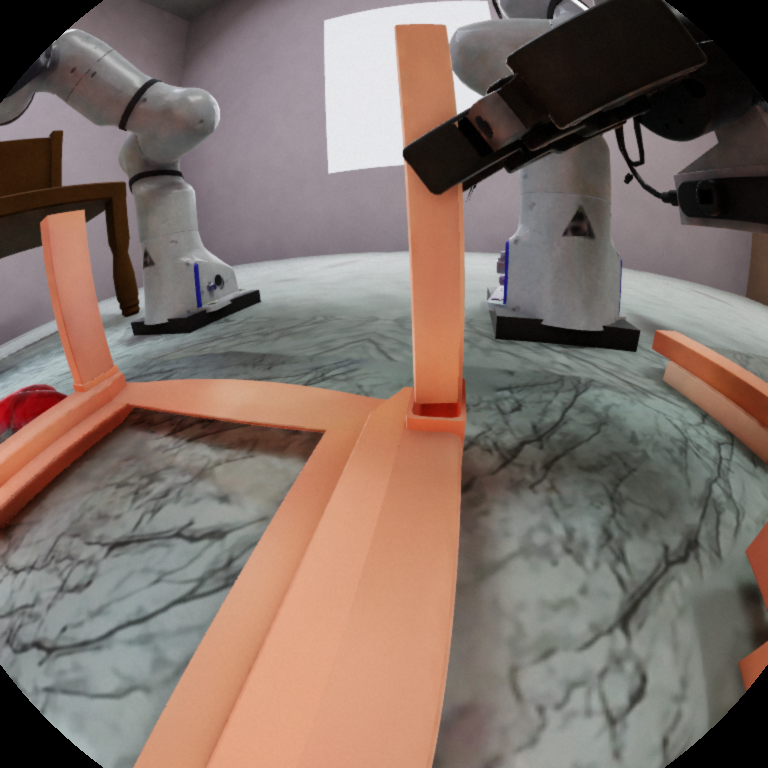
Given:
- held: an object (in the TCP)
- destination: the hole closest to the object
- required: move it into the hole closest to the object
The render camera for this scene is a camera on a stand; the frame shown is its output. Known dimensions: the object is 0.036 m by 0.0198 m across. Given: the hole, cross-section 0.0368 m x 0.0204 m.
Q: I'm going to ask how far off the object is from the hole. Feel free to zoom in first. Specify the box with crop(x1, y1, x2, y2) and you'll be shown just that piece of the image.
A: crop(260, 160, 620, 520)
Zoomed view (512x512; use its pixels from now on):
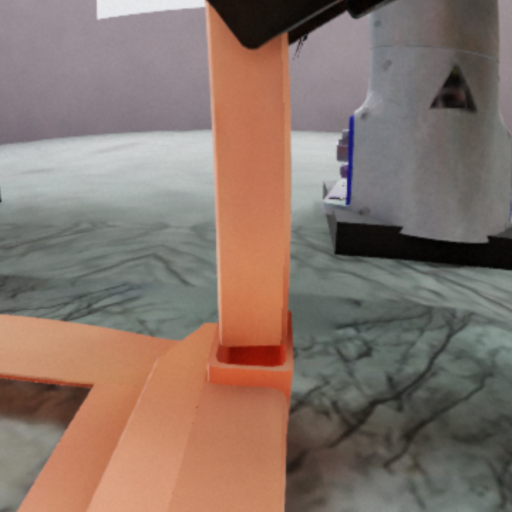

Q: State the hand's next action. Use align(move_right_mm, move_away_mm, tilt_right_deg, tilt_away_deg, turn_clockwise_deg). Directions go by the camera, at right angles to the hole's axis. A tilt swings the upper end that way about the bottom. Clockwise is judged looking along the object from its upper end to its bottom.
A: align(1.6, -10.4, 1, 0, 8)

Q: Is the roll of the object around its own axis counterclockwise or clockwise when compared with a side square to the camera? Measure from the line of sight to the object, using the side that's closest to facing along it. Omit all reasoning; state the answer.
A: counterclockwise

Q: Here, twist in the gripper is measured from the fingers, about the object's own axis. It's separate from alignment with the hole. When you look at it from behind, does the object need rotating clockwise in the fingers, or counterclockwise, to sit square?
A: clockwise

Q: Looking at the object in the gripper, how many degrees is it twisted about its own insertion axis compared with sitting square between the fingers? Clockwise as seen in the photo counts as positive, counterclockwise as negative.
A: -7.9°

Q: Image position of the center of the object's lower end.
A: (249, 319)

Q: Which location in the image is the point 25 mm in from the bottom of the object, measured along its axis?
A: (249, 245)

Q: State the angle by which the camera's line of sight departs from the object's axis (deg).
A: 64.2

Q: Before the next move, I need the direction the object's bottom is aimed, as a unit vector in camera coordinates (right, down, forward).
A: [0.06, 0.90, 0.43]

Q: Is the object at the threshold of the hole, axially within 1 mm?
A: yes

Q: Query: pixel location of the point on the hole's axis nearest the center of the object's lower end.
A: (253, 334)

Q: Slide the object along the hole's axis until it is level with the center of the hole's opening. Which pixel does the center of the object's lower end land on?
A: (249, 319)

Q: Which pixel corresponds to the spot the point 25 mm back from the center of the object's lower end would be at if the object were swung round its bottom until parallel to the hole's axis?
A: (250, 245)
